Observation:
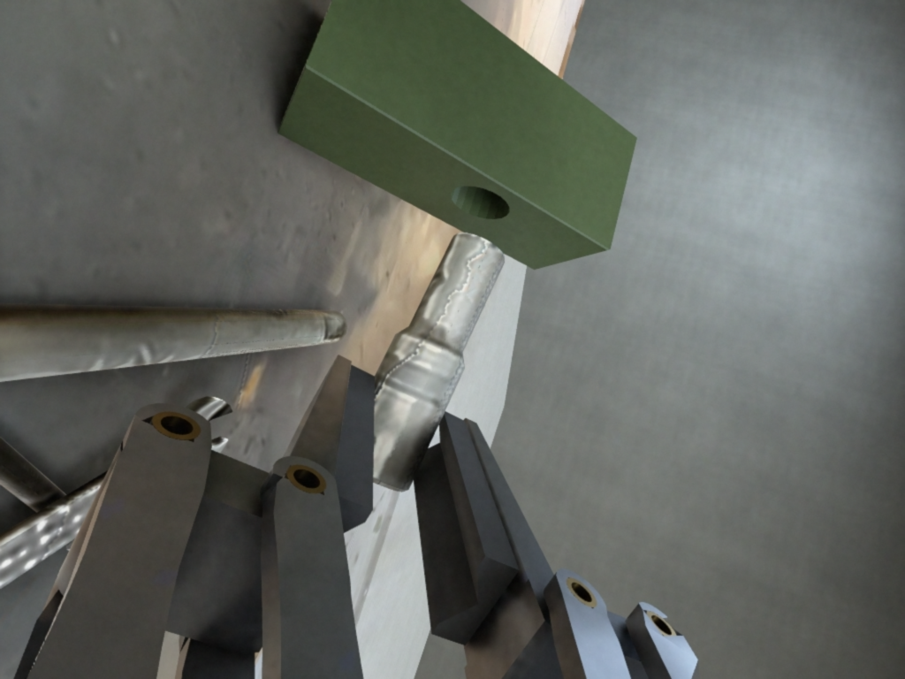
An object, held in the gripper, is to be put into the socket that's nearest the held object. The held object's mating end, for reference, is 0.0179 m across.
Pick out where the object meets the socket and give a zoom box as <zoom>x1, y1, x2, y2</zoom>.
<zoom>240, 130, 600, 490</zoom>
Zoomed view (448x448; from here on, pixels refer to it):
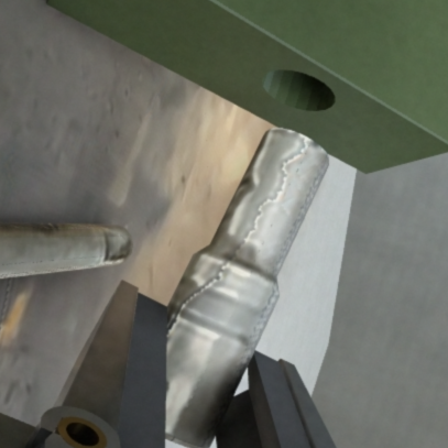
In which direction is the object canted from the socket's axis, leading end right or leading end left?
Right
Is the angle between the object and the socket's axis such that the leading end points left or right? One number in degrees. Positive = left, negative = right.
-8
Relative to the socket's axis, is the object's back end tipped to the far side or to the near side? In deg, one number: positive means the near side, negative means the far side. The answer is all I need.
-1
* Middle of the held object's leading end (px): x=297, y=147
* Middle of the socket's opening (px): x=298, y=91
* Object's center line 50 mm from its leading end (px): x=210, y=329
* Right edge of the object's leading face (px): x=330, y=162
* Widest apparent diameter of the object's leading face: 72 px
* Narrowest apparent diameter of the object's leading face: 26 px
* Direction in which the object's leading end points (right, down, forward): [0.42, -0.89, 0.18]
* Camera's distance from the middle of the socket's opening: 16.3 cm
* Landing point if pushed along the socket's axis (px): x=312, y=96
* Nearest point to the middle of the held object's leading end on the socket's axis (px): x=283, y=142
